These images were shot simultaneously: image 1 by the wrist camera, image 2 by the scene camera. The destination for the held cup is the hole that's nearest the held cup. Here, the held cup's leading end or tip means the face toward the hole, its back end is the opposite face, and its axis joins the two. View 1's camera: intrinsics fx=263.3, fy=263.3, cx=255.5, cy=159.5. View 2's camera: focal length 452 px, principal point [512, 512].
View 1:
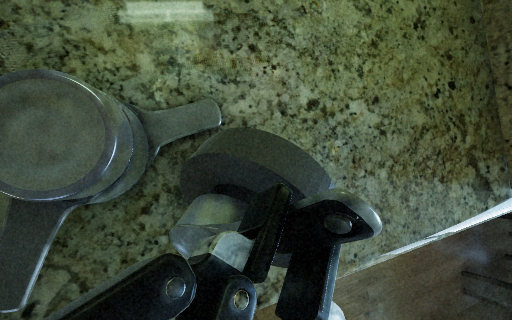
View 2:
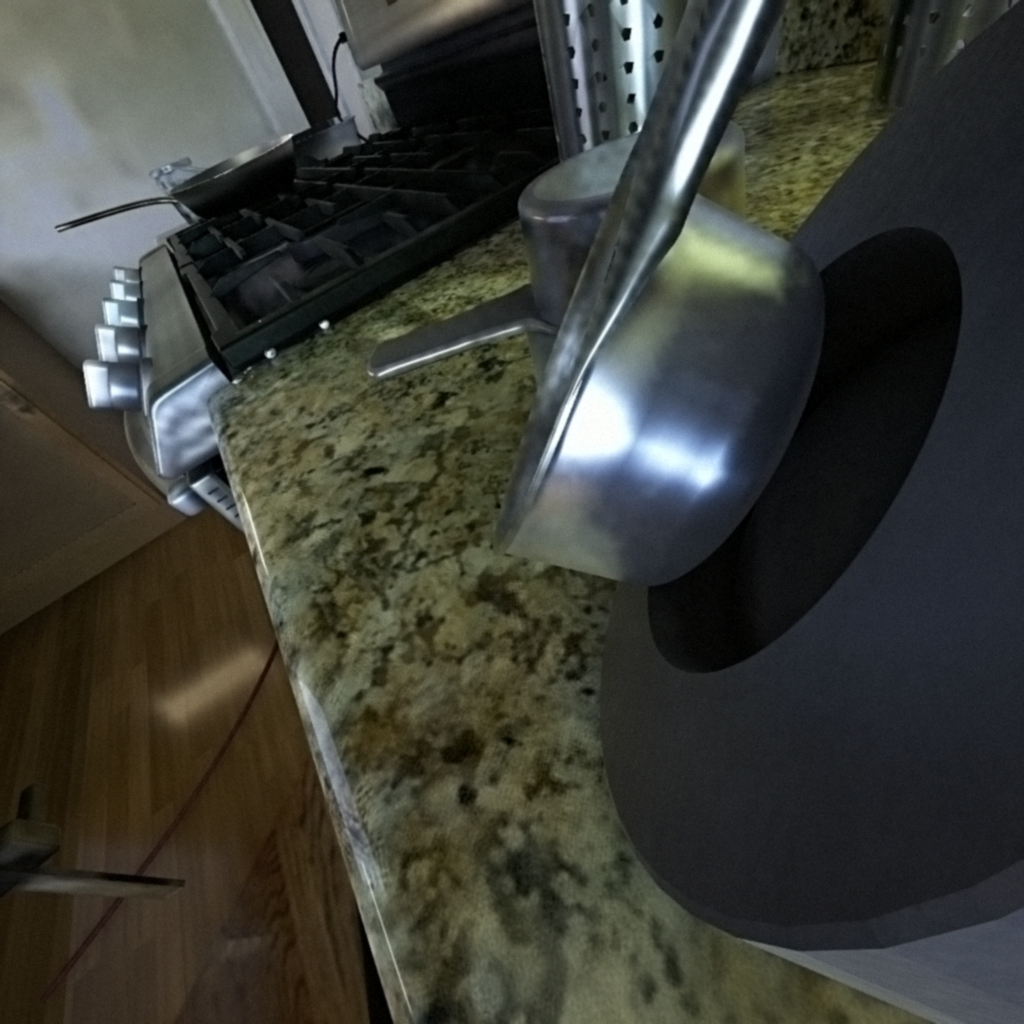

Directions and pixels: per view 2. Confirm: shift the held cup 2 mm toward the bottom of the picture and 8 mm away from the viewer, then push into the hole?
Not yet. That move goes the wrong way. Swing the held cup's back end 7.2 degrees away from the viewer, pivoting on its leading end. Shift the held cup 2 mm toward the bottom of the picture and 8 mm toward the viewer. Then guide it straight in.
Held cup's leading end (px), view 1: [231, 219]
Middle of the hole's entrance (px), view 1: [247, 218]
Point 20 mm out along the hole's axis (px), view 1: [231, 244]
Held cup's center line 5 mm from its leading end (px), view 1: [228, 226]
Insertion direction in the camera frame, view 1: [0.44, -0.62, 0.65]
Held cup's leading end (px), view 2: [697, 431]
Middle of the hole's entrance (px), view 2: [744, 464]
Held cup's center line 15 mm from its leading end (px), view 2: [613, 400]
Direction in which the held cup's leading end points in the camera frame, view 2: [0.95, 0.32, 0.08]
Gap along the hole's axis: 6 mm
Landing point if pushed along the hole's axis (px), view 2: [733, 445]
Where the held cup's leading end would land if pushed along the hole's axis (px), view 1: [235, 212]
